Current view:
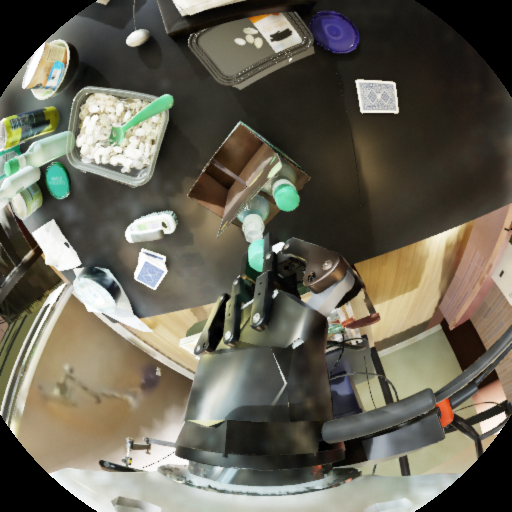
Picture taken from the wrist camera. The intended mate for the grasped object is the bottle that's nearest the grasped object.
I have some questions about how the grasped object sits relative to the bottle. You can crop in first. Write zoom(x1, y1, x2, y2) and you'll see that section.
zoom(230, 200, 330, 300)
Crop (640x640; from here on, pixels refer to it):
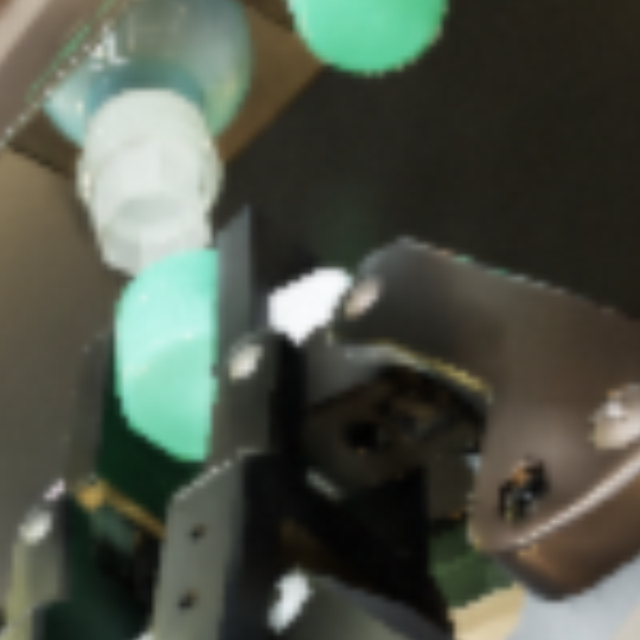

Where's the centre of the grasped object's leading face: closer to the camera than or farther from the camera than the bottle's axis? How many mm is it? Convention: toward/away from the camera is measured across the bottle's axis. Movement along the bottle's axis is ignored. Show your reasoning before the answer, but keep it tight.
Leading end at (198, 316), bottle at (153, 233)
Gap along the axis ≈ 32.8 mm
Pushed straight on, it lands at (186, 201)
Its miss has a component of 28.7 px closer to the camera
Scale that way ≈ 4.85 px/mm
Offset = 28.7 / 4.85 = 5.9 mm
Final answer: 5.9 mm closer

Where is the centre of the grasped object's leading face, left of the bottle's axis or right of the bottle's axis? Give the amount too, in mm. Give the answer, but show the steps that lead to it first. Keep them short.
Leading end at (198, 316), bottle at (153, 233)
Gap along the axis ≈ 32.8 mm
Pushed straight on, it lands at (186, 201)
Its miss has a component of 36.1 px right
Scale that way ≈ 5.78 px/mm
Offset = 36.1 / 5.78 = 6.2 mm
Final answer: 6.2 mm right

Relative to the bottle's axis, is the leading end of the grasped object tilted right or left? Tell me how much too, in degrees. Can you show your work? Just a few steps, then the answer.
Leading end at (198, 316)
10 mm back along its center line: (203, 357)
If it were straight, that would be at (203, 357)
The difference has a component of 0.8 px right
At about 6.85 px/mm, that's 0.8 / 6.85 = 0.1 mm
Its rear end leans asin(0.1 / 10) = 1° that way, so its leading end points left
Final answer: 1° left
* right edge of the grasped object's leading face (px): (279, 309)
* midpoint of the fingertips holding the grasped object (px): (213, 319)
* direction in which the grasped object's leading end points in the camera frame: [-0.05, -0.62, 0.78]
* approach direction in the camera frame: [-0.04, -0.63, 0.78]
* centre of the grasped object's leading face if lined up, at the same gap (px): (160, 350)
